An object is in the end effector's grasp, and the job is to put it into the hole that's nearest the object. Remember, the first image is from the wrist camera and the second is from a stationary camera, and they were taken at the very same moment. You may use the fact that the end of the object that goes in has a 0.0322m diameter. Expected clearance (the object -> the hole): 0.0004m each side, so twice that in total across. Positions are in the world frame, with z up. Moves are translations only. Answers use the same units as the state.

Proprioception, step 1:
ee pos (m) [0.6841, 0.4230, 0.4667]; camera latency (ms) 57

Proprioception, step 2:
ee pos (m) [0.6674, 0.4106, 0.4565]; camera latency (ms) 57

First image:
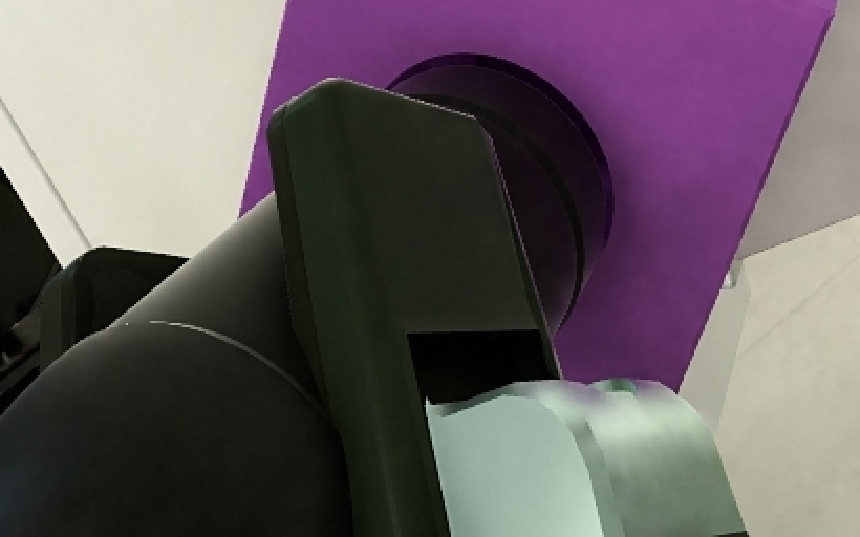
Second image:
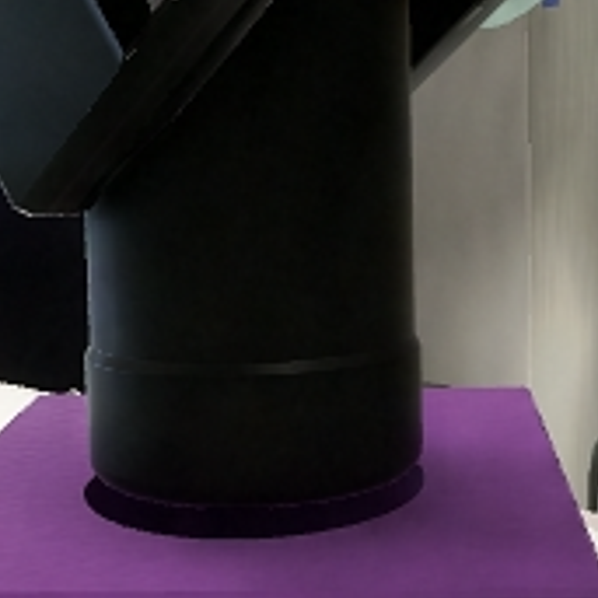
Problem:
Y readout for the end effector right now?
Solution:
0.4106 m
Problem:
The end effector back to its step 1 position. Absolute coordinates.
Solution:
[0.6841, 0.4230, 0.4667]
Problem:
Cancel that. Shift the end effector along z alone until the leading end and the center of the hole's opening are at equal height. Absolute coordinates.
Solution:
[0.6674, 0.4106, 0.4555]
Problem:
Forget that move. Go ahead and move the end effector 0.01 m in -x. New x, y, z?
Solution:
[0.6574, 0.4106, 0.4565]
